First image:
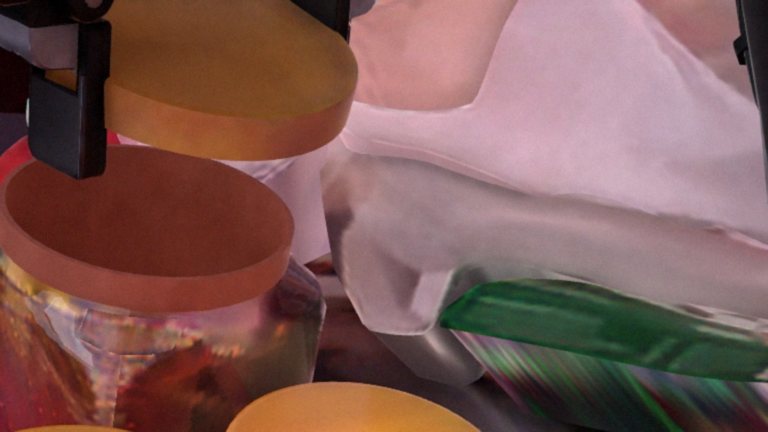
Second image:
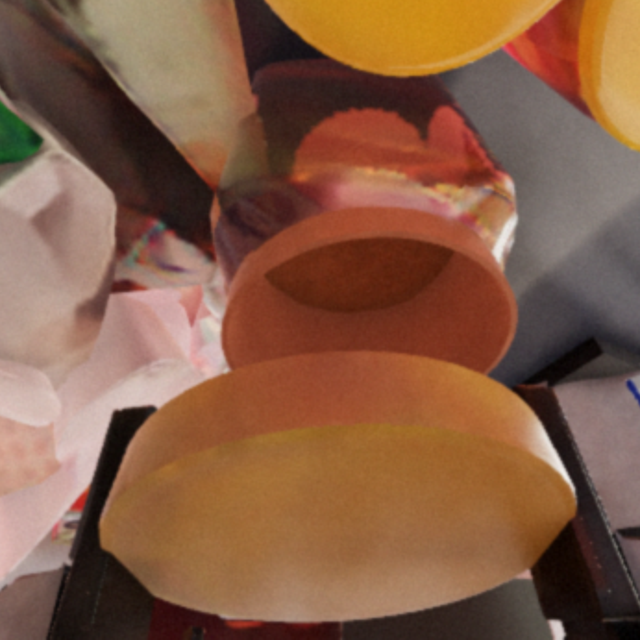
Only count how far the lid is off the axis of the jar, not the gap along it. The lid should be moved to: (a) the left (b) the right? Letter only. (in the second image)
b

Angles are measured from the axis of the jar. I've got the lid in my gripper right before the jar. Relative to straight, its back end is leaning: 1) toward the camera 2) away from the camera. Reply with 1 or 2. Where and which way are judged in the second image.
1
